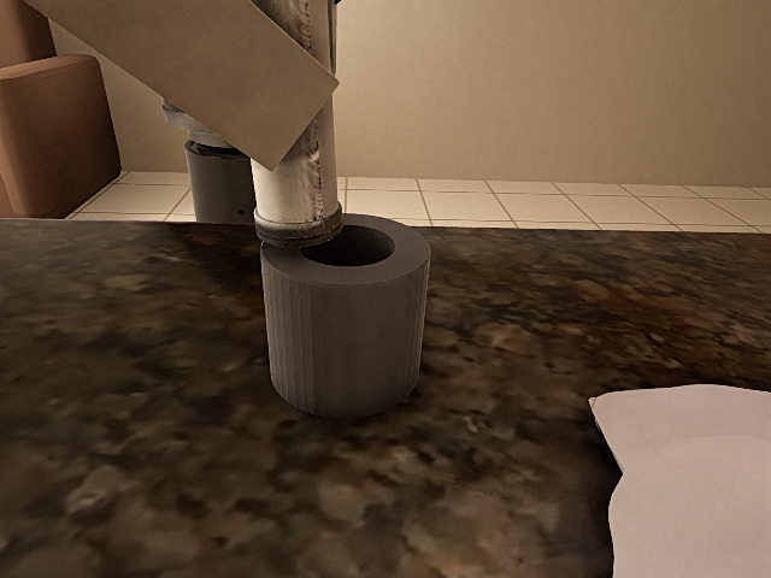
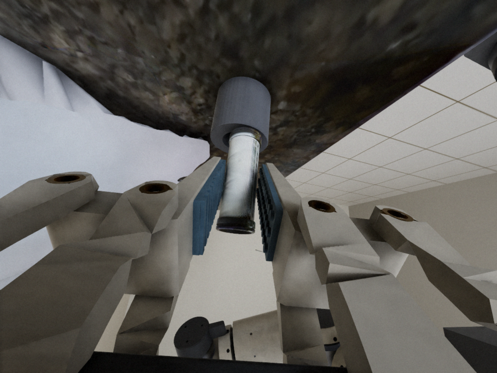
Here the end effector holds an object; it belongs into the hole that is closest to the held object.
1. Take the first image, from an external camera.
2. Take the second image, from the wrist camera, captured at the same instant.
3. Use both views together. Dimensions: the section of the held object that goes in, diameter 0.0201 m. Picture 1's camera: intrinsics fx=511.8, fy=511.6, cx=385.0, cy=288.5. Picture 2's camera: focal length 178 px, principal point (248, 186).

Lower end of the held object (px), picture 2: (245, 137)
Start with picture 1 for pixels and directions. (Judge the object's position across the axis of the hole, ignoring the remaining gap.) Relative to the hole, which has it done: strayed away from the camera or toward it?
away
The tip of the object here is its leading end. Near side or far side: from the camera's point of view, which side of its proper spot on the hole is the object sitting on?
Far side
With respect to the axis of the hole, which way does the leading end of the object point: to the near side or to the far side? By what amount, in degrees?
0°
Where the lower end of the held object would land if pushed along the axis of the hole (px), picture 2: (246, 134)
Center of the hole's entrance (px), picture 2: (239, 142)
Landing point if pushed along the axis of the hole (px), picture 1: (301, 239)
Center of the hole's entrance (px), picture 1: (346, 244)
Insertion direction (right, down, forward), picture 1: [-0.04, 0.87, 0.50]
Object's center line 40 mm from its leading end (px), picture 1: (282, 42)
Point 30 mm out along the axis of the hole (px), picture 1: (347, 112)
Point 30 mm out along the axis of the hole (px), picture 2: (233, 182)
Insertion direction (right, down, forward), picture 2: [0.09, -0.94, 0.32]
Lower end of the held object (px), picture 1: (300, 230)
